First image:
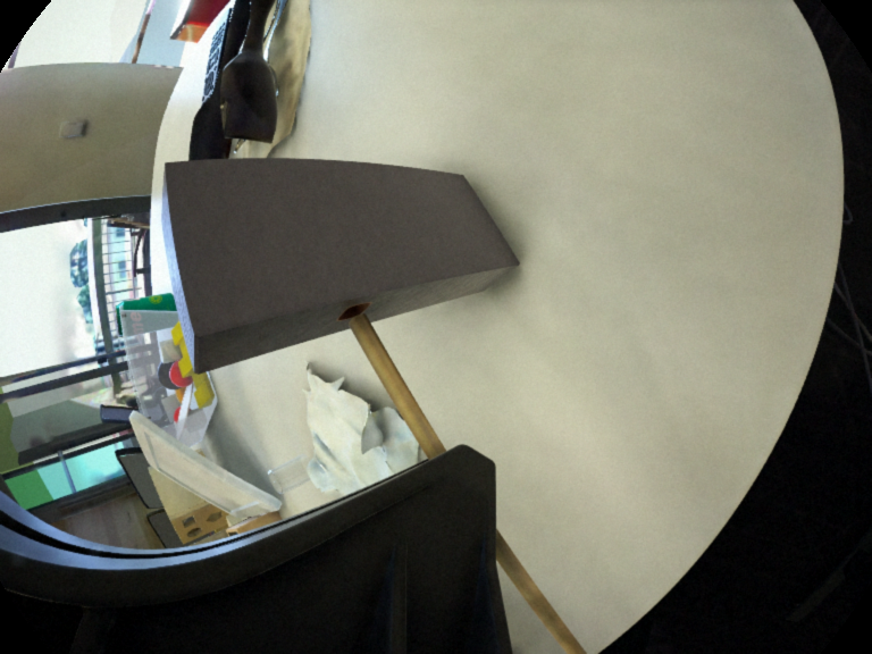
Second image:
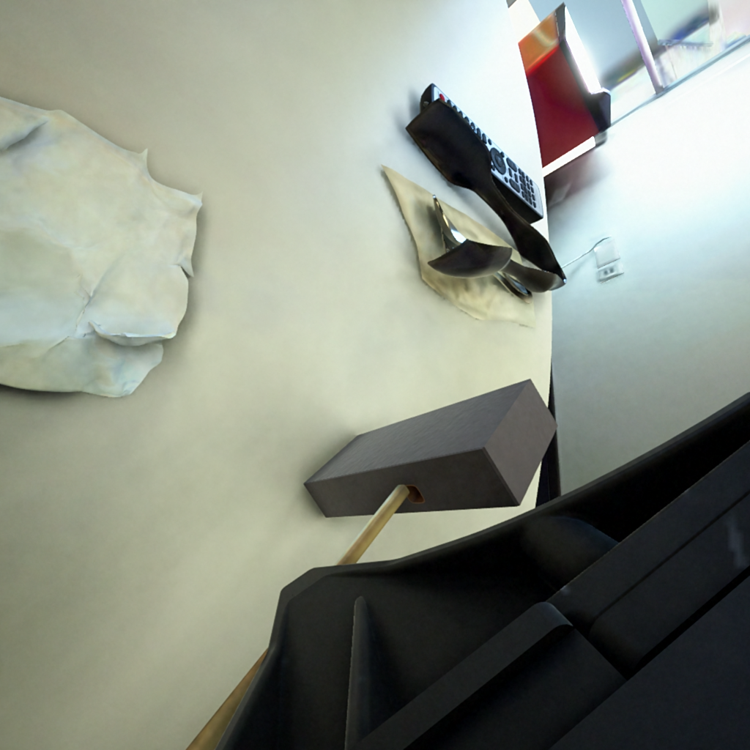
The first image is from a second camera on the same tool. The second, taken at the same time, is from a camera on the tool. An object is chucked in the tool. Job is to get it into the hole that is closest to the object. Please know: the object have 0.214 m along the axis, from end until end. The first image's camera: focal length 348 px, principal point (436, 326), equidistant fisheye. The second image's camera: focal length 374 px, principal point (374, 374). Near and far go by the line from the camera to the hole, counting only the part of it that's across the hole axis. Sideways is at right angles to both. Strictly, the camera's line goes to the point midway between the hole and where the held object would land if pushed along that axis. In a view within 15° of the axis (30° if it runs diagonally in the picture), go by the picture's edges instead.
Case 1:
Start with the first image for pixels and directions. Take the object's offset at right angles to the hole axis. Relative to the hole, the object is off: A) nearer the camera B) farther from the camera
B
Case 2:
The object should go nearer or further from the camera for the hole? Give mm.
Nearer, 3.8 mm.
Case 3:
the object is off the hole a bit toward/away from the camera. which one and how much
away, 3.8 mm
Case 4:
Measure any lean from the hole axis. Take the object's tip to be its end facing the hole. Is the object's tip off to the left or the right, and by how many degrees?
The left, 4°
